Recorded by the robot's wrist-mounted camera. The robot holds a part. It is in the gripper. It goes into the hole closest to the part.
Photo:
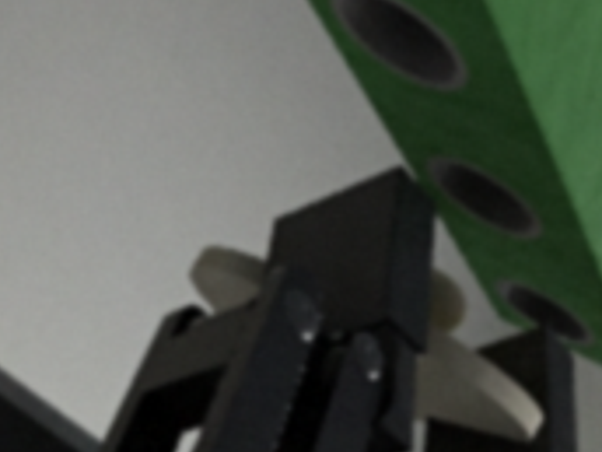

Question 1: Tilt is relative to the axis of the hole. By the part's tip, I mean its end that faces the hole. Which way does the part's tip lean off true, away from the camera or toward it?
Away

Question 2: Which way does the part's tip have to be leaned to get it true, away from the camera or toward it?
Toward

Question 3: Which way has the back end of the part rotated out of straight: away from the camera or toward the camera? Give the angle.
Toward the camera, 4°

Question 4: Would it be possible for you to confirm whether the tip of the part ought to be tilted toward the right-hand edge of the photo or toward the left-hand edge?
It ought to be tilted toward the right-hand edge.

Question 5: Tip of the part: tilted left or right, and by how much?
Left by 4°
